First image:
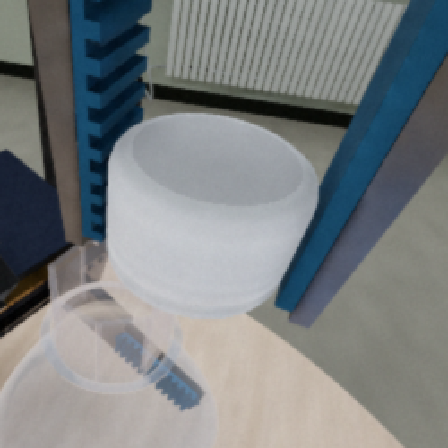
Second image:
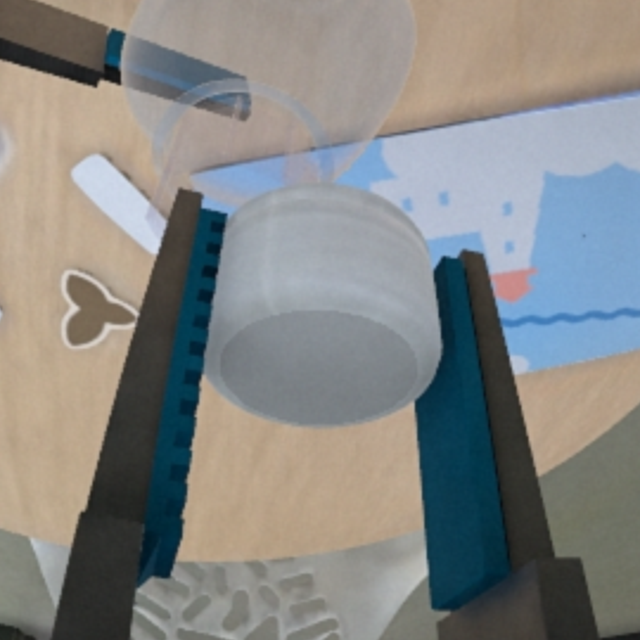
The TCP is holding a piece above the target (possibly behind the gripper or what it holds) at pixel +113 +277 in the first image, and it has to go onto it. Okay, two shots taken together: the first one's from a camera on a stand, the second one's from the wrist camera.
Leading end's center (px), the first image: (192, 258)
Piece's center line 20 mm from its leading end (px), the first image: (214, 165)
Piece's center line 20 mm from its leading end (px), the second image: (318, 363)
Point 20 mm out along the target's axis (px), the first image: (117, 191)
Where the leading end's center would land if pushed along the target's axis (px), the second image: (321, 225)
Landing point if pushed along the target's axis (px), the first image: (186, 287)
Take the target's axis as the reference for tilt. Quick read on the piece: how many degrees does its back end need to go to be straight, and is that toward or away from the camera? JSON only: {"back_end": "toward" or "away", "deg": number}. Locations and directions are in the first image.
{"back_end": "away", "deg": 3}
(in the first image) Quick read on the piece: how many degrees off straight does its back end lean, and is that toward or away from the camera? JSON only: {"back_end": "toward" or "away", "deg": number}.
{"back_end": "toward", "deg": 3}
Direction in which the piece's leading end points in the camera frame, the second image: [-0.04, -0.59, 0.81]
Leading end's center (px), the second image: (320, 256)
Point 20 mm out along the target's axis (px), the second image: (212, 314)
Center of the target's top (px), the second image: (228, 224)
